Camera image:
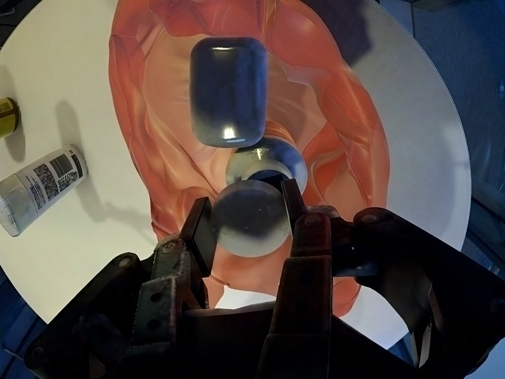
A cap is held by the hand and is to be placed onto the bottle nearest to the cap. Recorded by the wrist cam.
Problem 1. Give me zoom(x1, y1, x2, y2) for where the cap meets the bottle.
zoom(200, 120, 340, 260)
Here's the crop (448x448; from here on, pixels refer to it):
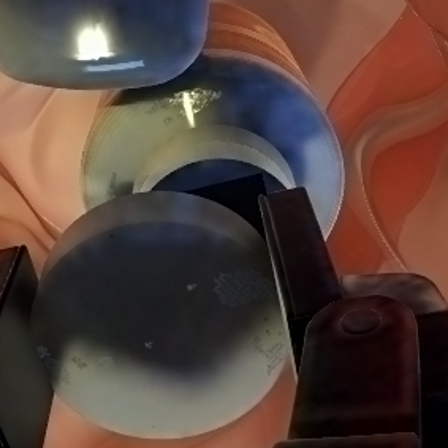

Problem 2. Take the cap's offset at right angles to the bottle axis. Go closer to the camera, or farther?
Closer.

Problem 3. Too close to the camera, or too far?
Too far.

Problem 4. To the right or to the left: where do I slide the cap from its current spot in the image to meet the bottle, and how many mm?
To the right, 10.3 mm

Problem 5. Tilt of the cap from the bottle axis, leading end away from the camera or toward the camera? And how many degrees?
0°

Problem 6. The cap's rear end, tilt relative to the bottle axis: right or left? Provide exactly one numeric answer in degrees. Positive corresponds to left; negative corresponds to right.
0
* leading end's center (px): [160, 303]
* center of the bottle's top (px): [218, 237]
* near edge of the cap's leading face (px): [154, 191]
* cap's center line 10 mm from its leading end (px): [160, 337]
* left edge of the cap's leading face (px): [40, 307]
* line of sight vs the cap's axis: 31°
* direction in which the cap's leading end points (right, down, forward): [0.00, -0.43, 0.90]
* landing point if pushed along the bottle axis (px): [162, 243]
